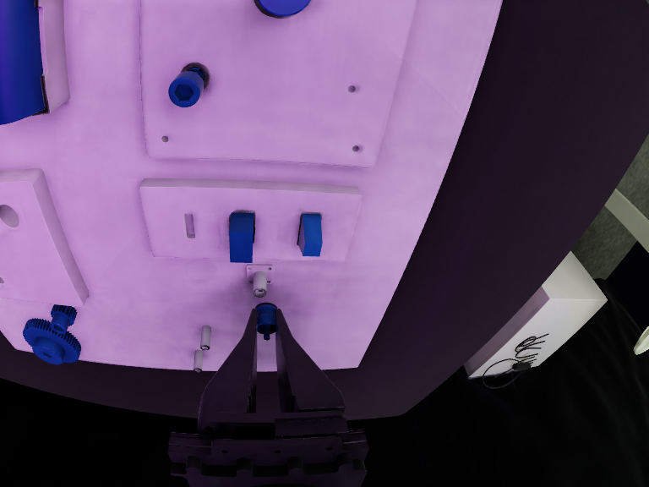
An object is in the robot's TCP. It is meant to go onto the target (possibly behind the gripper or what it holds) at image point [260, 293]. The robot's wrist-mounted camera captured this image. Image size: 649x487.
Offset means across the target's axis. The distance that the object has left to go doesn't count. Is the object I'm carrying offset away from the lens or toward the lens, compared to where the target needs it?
It's offset away from the lens.

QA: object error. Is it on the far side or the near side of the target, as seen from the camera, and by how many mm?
Far side, 5.1 mm

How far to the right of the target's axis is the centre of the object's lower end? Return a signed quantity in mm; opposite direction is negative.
3.5

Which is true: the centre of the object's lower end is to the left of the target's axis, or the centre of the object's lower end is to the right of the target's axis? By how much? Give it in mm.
right, 3.5 mm
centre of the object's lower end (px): x=266, y=309
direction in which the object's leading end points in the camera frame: [-0.13, -0.66, 0.74]

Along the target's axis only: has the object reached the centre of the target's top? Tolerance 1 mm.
no
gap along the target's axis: 8.4 mm
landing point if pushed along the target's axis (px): x=265, y=298
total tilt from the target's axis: 1 deg
